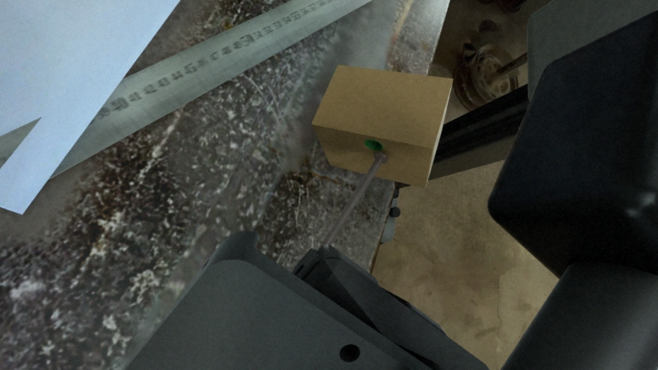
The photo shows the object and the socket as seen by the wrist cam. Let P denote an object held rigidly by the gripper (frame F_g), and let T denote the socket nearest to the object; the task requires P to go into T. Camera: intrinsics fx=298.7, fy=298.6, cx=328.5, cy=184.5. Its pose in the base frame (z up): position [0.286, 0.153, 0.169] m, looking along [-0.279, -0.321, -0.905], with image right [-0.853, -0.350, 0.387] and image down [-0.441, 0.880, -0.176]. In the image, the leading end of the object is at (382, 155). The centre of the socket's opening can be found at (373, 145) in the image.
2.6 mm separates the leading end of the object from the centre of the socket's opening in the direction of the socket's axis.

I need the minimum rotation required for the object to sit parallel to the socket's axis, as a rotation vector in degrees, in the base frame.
[4, 0, 11]

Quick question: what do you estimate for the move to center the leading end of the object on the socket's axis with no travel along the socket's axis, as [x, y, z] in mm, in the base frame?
[8.3, 0.0, 1.4]

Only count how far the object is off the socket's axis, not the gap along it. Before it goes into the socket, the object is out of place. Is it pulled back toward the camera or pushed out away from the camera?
Pushed out

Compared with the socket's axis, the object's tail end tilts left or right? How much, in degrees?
12 degrees left

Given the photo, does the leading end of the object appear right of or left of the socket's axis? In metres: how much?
0.0070 m right

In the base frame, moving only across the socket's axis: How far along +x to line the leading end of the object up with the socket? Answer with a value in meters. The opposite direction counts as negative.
0.0083
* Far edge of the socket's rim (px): (372, 149)
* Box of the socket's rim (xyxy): [365, 140, 381, 149]
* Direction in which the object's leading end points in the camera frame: [0.53, -0.79, 0.31]
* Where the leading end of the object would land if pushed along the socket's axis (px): (383, 152)
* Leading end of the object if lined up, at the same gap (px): (372, 148)
